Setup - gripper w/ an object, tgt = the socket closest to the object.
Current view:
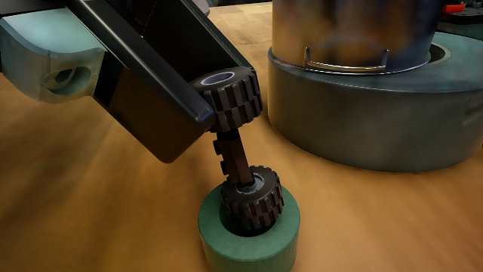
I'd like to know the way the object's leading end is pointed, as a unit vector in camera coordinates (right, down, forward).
[0.24, 0.85, 0.47]

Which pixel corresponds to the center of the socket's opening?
(248, 210)

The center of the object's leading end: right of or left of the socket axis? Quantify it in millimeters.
2.9 mm right

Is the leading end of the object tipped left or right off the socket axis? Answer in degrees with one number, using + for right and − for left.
10

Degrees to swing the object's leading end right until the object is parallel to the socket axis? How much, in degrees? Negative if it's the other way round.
-10

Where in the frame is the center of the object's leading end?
(256, 206)

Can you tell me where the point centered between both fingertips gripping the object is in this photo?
(215, 116)

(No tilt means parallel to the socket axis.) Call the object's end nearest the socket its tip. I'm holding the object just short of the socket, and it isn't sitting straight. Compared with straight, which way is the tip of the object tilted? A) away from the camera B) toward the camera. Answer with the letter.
B

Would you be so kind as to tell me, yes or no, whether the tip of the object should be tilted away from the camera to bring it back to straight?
Yes

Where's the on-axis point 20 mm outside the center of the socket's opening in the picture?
(245, 169)

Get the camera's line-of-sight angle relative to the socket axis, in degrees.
39

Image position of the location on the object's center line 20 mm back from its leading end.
(243, 162)

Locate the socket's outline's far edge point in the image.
(247, 189)

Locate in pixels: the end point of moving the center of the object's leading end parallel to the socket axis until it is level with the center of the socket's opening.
(256, 211)
